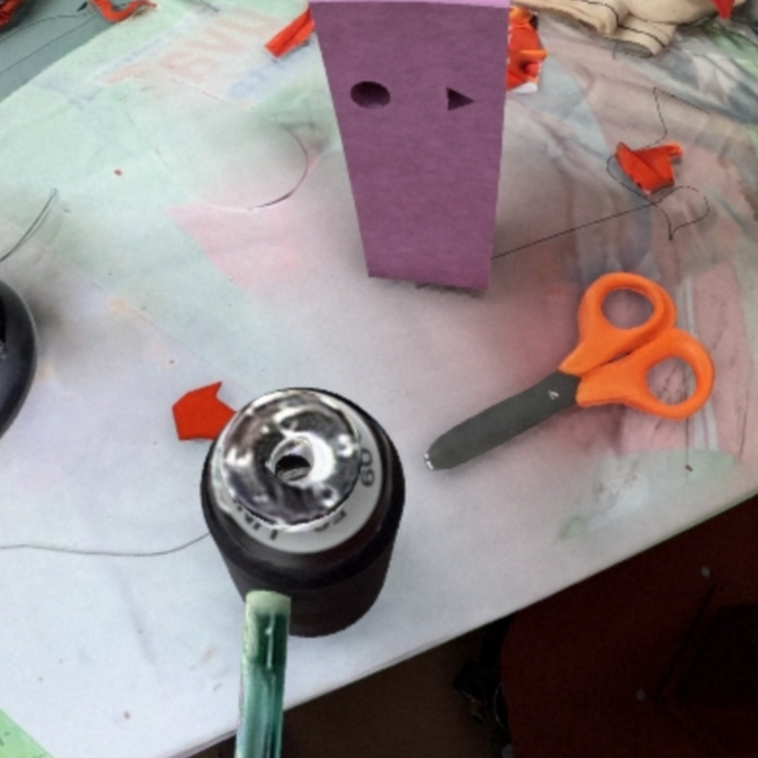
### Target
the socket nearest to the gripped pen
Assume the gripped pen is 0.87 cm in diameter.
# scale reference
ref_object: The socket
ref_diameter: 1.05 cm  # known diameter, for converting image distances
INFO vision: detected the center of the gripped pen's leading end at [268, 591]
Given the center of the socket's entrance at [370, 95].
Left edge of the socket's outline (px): [349, 91]
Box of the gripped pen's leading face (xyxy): [246, 590, 291, 593]
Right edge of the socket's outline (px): [390, 99]
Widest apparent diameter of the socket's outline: 40 px
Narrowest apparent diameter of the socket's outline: 27 px
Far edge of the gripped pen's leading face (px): [268, 592]
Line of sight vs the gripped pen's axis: 89°
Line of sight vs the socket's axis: 41°
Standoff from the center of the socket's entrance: 133.8 mm
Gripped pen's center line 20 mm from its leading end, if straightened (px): [249, 691]
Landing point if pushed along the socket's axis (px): [362, 99]
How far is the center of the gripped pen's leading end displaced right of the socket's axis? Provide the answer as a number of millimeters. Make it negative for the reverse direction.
-1.9
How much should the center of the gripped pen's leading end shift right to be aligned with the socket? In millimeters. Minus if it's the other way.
1.9
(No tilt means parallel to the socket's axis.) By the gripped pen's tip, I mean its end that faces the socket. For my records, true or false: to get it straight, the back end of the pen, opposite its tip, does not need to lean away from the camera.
True
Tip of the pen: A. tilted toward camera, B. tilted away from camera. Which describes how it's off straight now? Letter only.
A
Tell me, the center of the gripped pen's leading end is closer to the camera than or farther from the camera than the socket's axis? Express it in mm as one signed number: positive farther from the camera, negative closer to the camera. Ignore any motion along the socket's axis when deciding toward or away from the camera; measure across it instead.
2.1
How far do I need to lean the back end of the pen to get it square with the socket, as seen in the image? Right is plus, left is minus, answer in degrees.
-7°
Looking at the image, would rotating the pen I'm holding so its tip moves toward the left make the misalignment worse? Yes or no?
Yes
